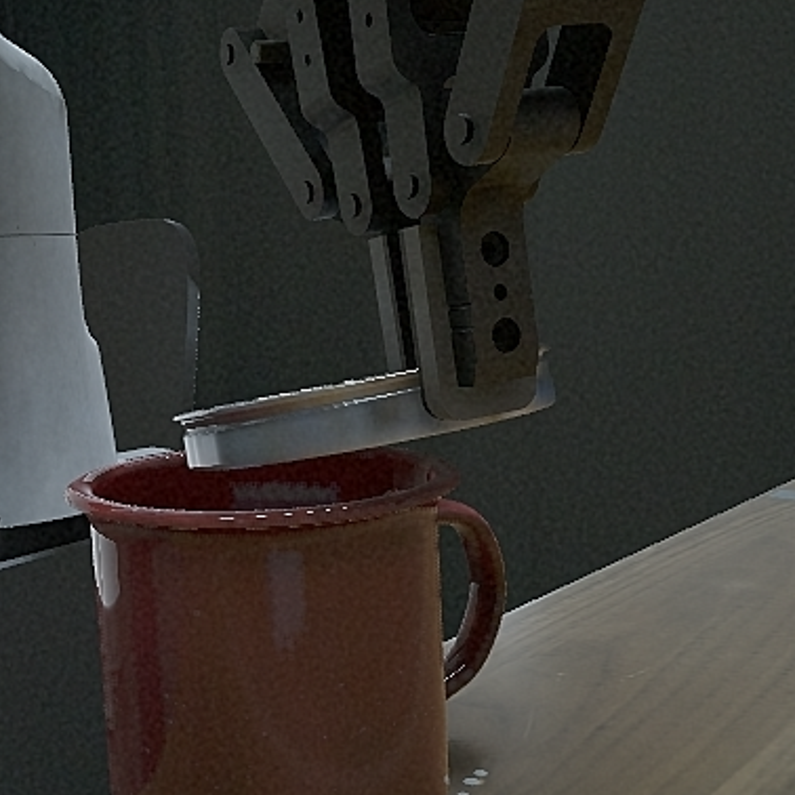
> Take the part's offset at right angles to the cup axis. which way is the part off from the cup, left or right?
right
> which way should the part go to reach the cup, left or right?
left
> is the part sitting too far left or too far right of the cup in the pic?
too far right
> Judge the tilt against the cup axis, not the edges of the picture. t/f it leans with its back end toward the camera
false
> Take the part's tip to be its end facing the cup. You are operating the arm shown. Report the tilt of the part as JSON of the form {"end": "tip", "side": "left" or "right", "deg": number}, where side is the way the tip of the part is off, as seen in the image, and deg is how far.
{"end": "tip", "side": "right", "deg": 8}
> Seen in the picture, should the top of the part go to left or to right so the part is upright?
right
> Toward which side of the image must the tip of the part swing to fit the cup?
Left
